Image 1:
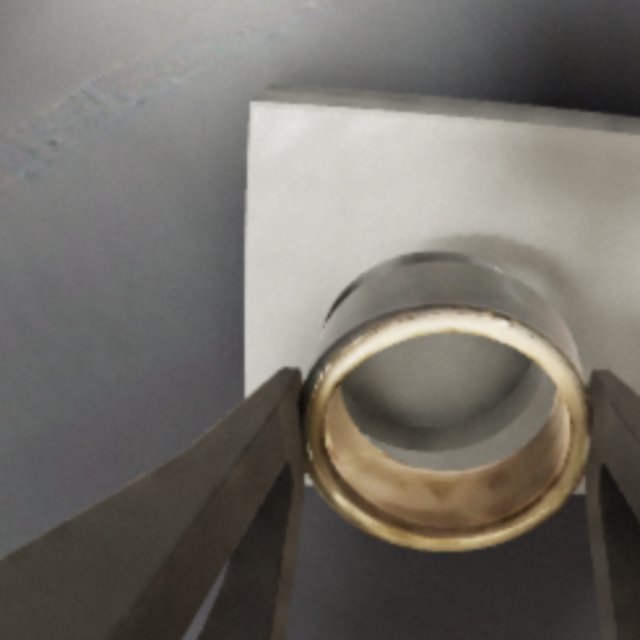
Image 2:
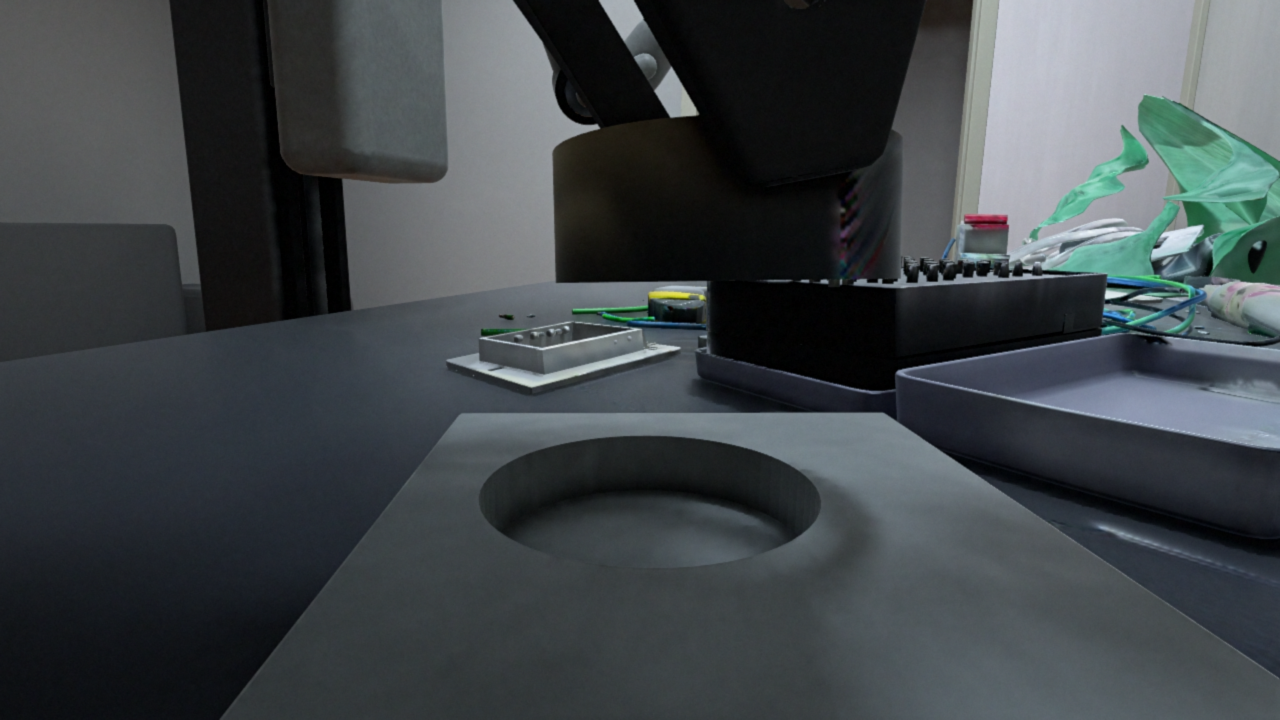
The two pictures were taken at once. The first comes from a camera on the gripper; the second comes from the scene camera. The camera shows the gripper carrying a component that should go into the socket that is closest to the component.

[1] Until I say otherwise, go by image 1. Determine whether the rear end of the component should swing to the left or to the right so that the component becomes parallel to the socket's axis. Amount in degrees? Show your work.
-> Leading end at [446, 385]
10 mm back along its center line: [446, 417]
If it were straight, that would be at [452, 416]
The difference has a component of 5.2 px to the left
At about 6.4 px/mm, that's 5.2 / 6.4 = 0.8 mm
Its rear end leans asin(0.8 / 10) = 5° that way, so its leading end points to the right
So: Right, 5°

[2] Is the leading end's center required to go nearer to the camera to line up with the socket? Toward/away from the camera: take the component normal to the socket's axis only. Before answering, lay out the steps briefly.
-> Image 1: leading end at [446, 385], socket at [434, 358]
Image 2: leading end at [724, 280], socket at [650, 485]
Let g be the gap along the axis, d the offset away from image 1's camera, and s the offset to the right in image 1
s ≈ 1.5 mm
In image 1 it looks 4.9 mm out along the axis: 0.46 g + 0.89 d - 0.01 s = 4.9
In image 2 it looks 27.3 mm out along the axis: 0.93 g - 0.11 d - 0.35 s = 27.3
Solving: g = 28.8 mm, d = -9.4 mm
So: No

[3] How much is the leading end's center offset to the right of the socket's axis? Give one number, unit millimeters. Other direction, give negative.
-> +1.5
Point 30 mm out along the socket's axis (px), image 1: [445, 437]
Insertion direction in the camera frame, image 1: [-0.08, -0.32, 0.94]
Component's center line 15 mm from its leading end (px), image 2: [724, 166]
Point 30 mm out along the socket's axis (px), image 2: [653, 271]
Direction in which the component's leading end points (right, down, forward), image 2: [0.01, 0.99, 0.11]
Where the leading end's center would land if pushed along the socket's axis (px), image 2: [717, 483]
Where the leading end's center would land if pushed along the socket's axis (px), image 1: [435, 315]

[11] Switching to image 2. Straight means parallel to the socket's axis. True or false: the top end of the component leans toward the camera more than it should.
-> False

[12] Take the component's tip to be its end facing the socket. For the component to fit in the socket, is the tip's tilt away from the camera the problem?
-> No
